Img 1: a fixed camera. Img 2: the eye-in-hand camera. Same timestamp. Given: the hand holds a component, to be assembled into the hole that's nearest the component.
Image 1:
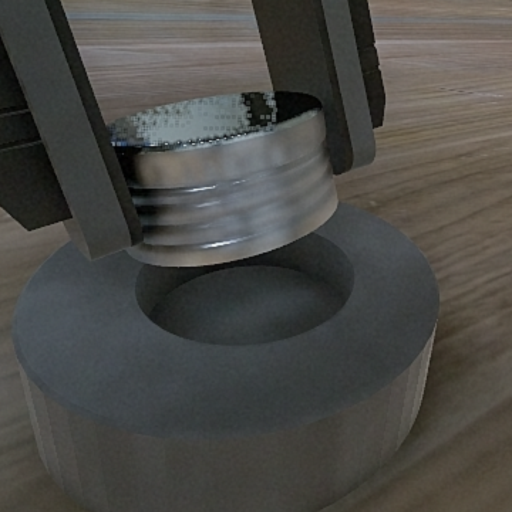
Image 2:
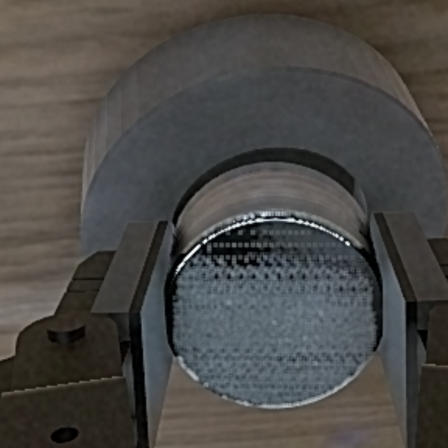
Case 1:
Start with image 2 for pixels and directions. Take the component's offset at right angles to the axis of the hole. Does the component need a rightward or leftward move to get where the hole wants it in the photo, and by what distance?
Rightward, 0.6 mm
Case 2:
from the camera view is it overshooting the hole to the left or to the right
to the left
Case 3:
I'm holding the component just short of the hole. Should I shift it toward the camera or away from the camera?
I should shift it away from the camera.
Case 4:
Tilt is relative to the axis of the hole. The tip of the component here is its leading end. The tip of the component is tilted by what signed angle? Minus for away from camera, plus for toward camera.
-13°
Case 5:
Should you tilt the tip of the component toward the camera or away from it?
toward
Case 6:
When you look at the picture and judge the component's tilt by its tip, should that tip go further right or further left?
The tip should go further left.
